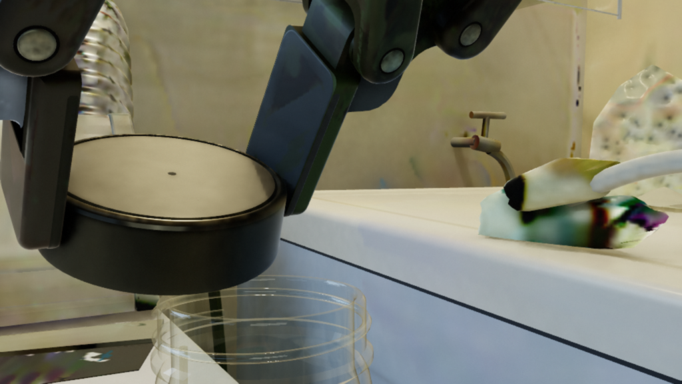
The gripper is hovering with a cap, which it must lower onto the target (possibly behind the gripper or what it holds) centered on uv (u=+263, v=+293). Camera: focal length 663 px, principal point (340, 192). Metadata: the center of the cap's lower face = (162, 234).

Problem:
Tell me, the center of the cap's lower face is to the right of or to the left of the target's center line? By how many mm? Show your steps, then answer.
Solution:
Bottom at (162, 234), target at (263, 293)
Gap along the axis ≈ 12.7 mm
Pushed straight on, it lands at (162, 292)
Its miss has a component of 101.1 px to the left
Scale that way ≈ 4.7 px/mm
Offset = 101.1 / 4.7 = 21.5 mm
Final answer: left, 21.5 mm

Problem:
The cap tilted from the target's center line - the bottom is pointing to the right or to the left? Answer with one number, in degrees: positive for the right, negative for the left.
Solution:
-6

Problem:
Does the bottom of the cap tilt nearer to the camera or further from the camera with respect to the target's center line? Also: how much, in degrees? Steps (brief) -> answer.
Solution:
If it were straight, the cap would be seen about 82° from end-on
It's seen about 63° from end-on
Its upper end leans 82 - 63 = 19° nearer to the camera, so its bottom points further from the camera
Final answer: further, 19 degrees

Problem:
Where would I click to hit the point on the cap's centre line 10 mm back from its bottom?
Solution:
(166, 191)

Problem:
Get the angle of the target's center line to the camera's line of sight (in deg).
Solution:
77 degrees

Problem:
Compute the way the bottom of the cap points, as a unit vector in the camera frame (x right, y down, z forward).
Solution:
[-0.18, 0.92, 0.36]

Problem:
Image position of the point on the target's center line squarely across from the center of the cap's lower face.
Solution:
(264, 235)

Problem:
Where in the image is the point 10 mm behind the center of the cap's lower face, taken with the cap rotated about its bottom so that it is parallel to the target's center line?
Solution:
(162, 187)
